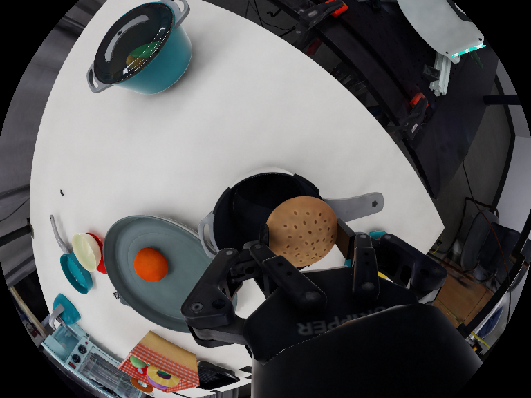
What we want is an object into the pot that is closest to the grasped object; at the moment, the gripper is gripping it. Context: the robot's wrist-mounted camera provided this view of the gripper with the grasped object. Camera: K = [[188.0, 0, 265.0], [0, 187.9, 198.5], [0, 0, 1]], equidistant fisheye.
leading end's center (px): x=301, y=231
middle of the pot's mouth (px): x=272, y=232
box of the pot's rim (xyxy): [215, 173, 327, 276]
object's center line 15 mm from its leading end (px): x=303, y=239
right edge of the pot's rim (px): x=326, y=213
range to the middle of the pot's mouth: 18.0 cm
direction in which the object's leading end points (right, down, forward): [0.02, -0.30, 0.95]
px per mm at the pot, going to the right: 1.0
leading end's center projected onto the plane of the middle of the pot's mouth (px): x=299, y=227
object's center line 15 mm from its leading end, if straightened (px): x=305, y=238
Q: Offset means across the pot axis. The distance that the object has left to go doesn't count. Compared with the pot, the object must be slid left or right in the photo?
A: Left
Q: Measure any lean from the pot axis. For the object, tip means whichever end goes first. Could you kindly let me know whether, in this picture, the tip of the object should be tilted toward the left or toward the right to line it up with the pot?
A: The tip should be tilted toward the left.
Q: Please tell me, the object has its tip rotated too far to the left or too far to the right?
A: Too far to the right.
